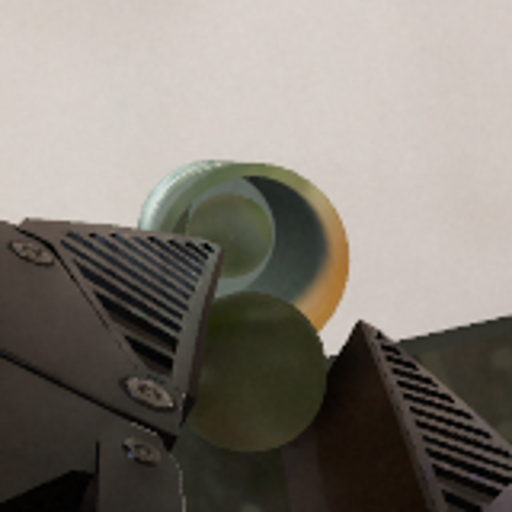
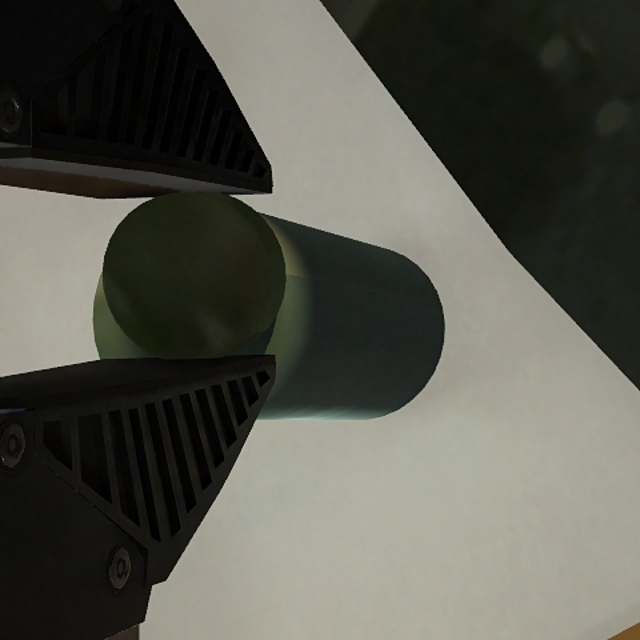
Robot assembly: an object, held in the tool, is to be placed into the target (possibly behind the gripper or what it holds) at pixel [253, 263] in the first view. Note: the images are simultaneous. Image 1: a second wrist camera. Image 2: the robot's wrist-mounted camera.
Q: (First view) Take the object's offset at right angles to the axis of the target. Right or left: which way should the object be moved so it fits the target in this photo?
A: right
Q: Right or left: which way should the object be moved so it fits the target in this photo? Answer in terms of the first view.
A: right
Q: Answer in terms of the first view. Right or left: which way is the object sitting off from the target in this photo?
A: left
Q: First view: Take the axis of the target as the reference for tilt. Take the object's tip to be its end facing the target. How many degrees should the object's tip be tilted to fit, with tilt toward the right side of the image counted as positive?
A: -16°
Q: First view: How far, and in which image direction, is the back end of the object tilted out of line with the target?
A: 16° to the left
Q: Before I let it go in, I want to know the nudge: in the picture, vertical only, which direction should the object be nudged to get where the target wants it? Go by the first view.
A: Up
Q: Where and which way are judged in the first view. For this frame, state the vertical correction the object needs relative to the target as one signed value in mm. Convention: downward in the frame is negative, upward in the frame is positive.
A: +15 mm
